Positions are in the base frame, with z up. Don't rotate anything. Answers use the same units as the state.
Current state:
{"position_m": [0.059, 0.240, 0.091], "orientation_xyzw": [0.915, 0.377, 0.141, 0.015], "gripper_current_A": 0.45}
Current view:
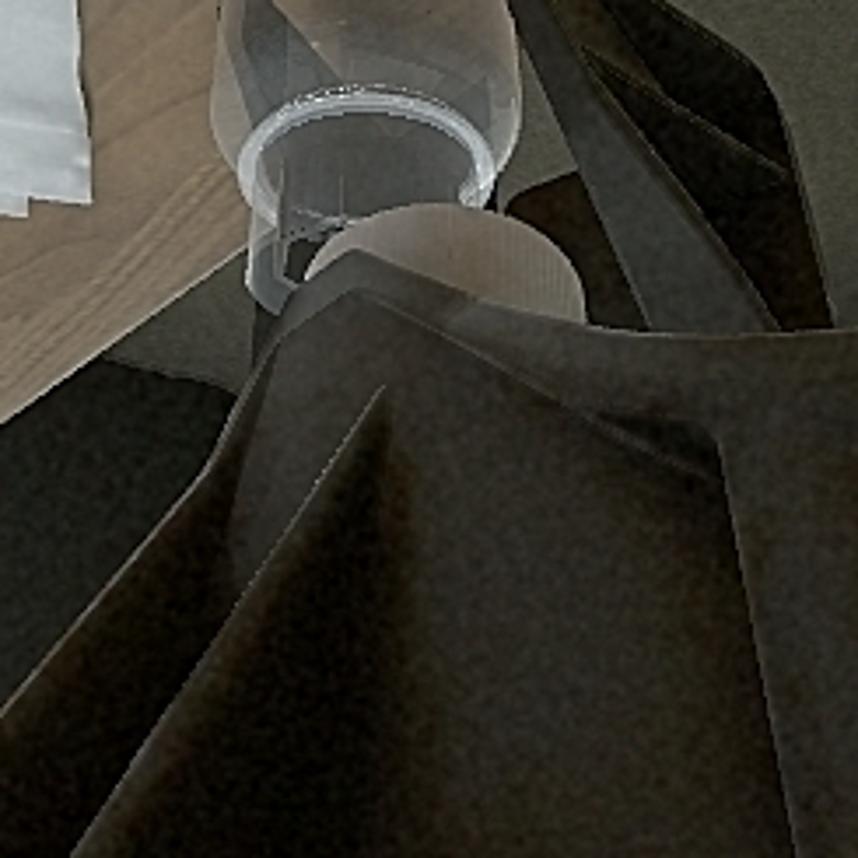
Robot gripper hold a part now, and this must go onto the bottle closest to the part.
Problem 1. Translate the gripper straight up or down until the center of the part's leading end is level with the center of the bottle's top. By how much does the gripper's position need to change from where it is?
[0.000, 0.000, -0.007]
